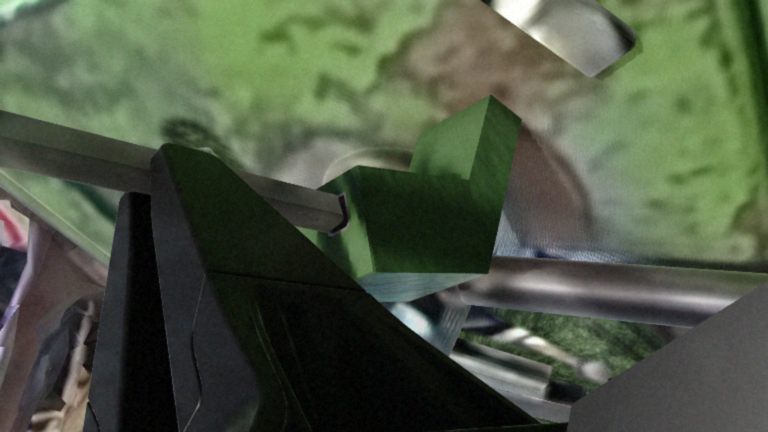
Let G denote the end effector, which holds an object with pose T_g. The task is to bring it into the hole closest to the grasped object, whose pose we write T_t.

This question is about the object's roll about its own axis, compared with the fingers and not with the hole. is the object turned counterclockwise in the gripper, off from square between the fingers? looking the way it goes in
no

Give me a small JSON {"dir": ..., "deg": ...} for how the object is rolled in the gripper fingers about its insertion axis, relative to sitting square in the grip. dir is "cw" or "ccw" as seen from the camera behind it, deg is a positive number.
{"dir": "cw", "deg": 6}

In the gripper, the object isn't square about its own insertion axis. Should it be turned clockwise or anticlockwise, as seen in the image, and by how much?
anticlockwise, 6°

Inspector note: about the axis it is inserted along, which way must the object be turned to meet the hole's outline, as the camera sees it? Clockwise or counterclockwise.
clockwise

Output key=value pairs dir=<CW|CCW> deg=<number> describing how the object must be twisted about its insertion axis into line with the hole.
dir=CW deg=14

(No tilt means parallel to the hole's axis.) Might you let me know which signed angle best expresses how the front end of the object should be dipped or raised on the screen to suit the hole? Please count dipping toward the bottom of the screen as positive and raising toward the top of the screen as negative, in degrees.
-6°

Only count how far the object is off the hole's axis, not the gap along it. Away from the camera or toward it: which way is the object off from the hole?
toward

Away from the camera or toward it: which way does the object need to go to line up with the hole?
away

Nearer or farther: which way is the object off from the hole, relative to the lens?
Nearer

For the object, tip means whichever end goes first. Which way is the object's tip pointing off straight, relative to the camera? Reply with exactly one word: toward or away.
away
